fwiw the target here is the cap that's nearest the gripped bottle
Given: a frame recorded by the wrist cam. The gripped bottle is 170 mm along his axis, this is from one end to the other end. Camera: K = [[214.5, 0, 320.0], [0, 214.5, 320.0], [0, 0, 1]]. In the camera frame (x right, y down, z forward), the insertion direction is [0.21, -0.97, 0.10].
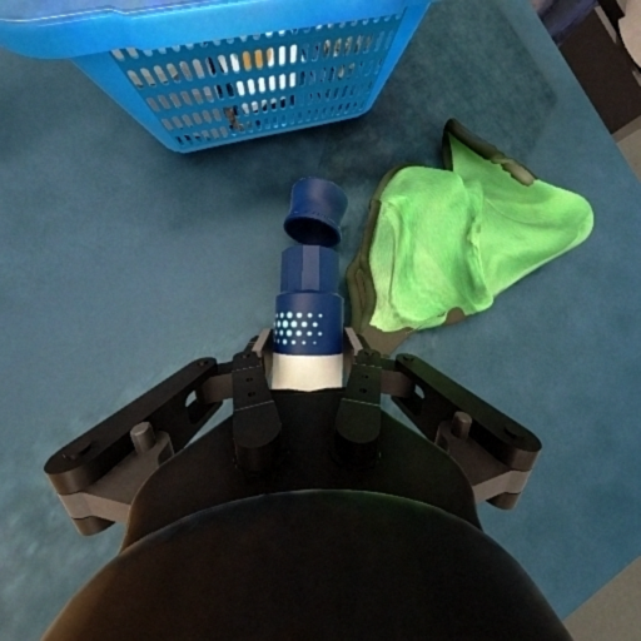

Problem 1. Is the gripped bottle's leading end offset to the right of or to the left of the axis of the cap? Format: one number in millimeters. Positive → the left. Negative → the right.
-2.2
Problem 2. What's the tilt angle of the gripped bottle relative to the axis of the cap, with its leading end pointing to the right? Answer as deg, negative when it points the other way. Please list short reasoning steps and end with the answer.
Leading end at [310, 255]
50 mm back along its center line: [308, 324]
If it were straight, that would be at [295, 323]
The difference has a component of 13.9 px to the right
At about 1.41 px/mm, that's 13.9 / 1.41 = 9.9 mm
Its back end leans asin(9.9 / 50) = 11° that way, so its leading end points to the left
=> -11
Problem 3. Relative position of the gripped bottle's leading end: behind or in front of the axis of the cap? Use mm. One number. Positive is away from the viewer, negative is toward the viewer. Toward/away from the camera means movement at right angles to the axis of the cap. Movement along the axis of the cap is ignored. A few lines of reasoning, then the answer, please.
Leading end at [310, 255], cap at [312, 234]
Gap along the axis ≈ 24.8 mm
Pushed straight in, it lands at [317, 224]
Its miss has a component of 11.5 px toward the viewer
Scale that way ≈ 0.65 px/mm
Offset = 11.5 / 0.65 = 17.7 mm
=> -17.7
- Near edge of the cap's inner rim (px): [315, 220]
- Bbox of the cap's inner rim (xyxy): [286, 218, 338, 247]
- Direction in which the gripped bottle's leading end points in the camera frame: [0.02, -1.00, 0.04]
